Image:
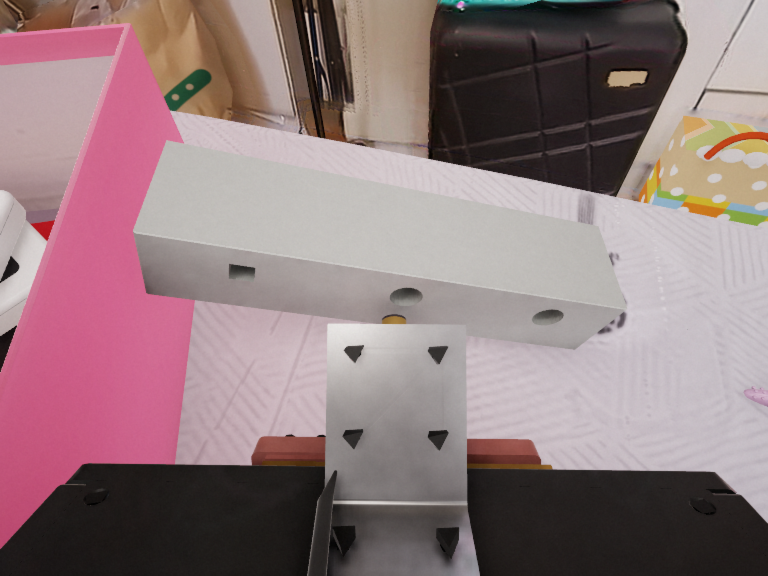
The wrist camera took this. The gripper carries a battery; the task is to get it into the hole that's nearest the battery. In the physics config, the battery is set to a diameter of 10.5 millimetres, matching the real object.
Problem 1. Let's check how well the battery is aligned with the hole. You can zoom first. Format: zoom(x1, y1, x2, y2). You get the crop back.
zoom(350, 270, 450, 370)
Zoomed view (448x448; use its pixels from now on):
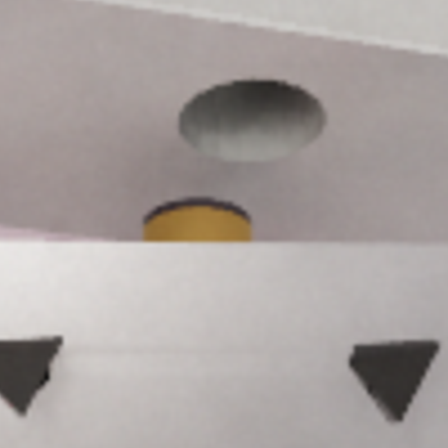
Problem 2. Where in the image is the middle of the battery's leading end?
[197, 221]
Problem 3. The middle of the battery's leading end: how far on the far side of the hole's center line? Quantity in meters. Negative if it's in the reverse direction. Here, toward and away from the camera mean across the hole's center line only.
+0.0095
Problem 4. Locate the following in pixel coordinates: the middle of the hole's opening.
[251, 121]
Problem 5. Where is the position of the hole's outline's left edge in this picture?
[176, 124]
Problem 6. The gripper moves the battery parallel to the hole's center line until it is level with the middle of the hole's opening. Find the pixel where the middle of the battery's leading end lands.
[196, 178]
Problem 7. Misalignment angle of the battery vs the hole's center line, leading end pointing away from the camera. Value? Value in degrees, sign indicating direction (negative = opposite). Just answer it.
-3
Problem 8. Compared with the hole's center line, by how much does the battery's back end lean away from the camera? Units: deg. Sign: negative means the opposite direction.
+3
